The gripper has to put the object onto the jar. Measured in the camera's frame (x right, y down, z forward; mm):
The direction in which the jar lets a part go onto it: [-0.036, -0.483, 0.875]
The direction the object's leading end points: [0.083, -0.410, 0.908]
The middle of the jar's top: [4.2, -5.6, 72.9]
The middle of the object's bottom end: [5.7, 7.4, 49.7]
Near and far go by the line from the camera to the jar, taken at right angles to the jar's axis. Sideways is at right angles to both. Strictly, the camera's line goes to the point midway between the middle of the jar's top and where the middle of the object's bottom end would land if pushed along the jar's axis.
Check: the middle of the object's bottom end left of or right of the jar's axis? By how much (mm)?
0.5 mm right

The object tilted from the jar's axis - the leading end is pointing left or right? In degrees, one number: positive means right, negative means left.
+6

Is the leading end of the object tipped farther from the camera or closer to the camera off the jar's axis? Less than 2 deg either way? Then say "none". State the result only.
Farther

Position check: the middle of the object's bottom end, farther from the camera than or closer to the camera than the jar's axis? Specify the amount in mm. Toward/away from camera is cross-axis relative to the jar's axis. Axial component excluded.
0.3 mm farther
